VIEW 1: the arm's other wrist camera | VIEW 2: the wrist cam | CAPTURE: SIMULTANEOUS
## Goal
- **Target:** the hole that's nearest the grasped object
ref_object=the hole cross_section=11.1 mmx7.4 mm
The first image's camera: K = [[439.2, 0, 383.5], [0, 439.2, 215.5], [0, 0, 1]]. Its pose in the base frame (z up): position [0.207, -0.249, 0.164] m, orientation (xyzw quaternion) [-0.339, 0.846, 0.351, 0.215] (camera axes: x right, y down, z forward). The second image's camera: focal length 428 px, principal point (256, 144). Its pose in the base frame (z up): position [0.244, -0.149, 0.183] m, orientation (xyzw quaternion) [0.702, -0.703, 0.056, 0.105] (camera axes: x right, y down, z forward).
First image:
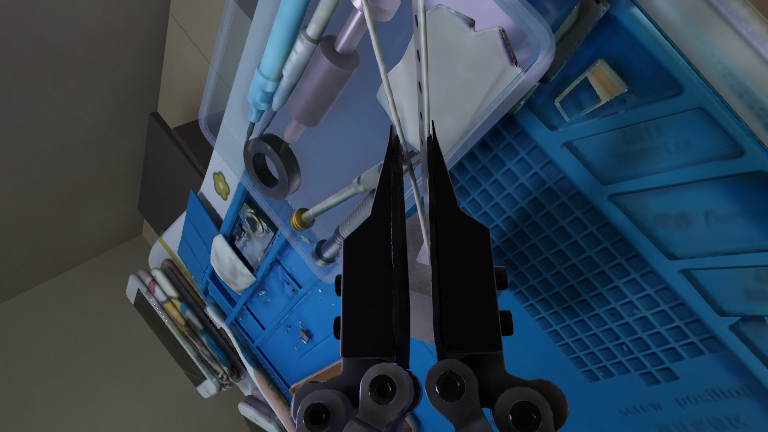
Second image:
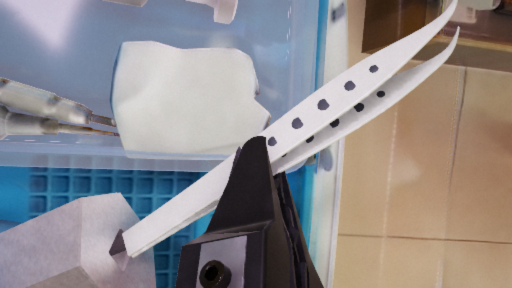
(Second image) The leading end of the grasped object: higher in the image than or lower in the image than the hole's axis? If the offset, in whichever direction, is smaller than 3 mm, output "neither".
neither
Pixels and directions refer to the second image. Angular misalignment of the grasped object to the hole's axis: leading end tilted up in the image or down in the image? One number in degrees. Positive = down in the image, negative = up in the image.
+10
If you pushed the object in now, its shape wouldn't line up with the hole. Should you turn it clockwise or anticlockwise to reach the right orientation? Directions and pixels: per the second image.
Turn it clockwise.
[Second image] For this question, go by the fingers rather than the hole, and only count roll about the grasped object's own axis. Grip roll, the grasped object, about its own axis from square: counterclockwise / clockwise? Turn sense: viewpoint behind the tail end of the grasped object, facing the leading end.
counterclockwise
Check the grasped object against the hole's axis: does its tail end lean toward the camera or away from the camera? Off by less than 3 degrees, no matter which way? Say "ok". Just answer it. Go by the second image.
away
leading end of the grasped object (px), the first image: (430, 247)
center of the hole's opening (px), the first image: (431, 250)
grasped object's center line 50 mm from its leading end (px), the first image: (410, 119)
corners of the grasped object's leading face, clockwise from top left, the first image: (423, 240), (432, 238), (437, 254), (428, 256)
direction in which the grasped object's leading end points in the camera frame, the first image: [0.17, 0.72, 0.67]
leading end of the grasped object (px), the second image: (128, 245)
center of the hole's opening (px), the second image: (121, 249)
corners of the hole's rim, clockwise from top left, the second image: (120, 227), (134, 245), (123, 272), (108, 252)
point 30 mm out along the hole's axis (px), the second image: (216, 210)
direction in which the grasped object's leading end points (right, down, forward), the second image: [-0.83, 0.55, 0.08]
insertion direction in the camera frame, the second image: [-0.90, 0.39, 0.19]
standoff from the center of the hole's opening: 0.22 cm
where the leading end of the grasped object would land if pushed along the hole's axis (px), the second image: (121, 248)
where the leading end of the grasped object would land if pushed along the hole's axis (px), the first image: (430, 250)
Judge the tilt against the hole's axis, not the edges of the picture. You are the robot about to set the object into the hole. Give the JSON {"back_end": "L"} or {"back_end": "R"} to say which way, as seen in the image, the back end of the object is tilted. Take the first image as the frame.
{"back_end": "L"}
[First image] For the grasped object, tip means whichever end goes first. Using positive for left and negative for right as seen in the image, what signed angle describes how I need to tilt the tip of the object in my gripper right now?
2°
